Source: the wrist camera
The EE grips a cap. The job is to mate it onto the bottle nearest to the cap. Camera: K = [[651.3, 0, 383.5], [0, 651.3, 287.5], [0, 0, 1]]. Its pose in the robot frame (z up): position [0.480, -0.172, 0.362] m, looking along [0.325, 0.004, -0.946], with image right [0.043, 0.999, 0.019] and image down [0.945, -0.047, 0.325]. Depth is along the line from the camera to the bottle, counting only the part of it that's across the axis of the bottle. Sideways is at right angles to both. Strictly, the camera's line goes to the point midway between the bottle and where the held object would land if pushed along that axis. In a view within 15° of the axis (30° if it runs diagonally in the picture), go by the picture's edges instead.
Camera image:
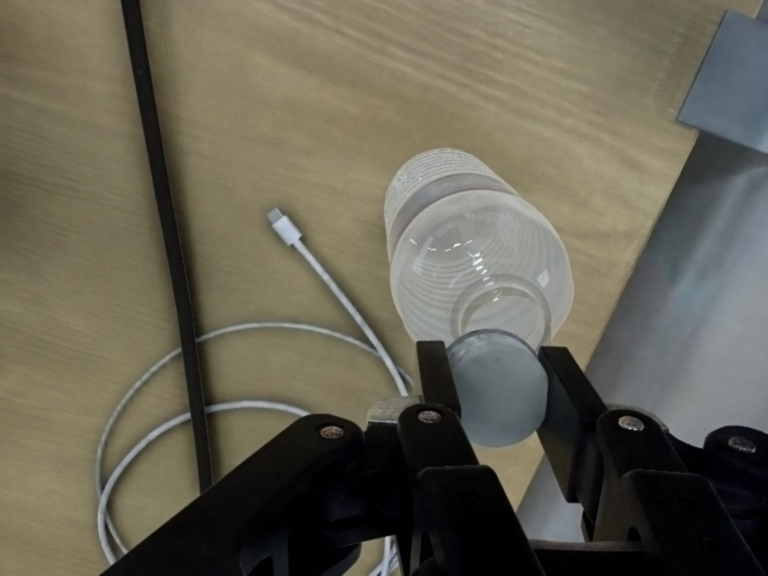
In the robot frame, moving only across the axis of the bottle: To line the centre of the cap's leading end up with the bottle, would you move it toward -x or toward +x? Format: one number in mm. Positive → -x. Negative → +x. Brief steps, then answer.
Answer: Move to the right ≈ 9.8 mm, along [-0.37, 0.93, 0.00]
Move further from the camera ≈ 0.4 mm, along [0.93, 0.37, 0.00]
x: 9.8 × -0.37 + 0.4 × 0.93 = -3.3 mm
So: 3.3
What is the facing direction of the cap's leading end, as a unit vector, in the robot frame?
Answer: [0.18, -0.01, -0.98]
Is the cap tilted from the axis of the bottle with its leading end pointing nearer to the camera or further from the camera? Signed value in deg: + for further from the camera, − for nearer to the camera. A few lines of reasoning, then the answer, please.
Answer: If it were straight, the cap would be seen about 29° from end-on
It's seen about 20° from end-on
Its back end leans 29 - 20 = 9° nearer to the camera, so its leading end points further from the camera
So: 9
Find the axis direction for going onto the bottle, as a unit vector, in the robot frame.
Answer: [0.00, 0.00, -1.00]
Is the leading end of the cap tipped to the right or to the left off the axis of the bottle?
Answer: left
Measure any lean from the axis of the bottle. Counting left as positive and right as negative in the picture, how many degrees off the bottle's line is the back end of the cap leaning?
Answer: -4°
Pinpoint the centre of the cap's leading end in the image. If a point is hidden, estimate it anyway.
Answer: (488, 382)
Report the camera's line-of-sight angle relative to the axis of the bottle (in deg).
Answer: 25 degrees
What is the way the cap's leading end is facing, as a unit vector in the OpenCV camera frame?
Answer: [-0.02, -0.15, 0.99]
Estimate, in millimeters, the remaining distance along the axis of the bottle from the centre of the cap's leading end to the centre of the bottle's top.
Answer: 28.7 mm
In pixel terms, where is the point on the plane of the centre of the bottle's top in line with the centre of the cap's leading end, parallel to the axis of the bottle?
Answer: (471, 338)
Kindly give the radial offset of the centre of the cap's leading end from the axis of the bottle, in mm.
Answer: 9.8 mm
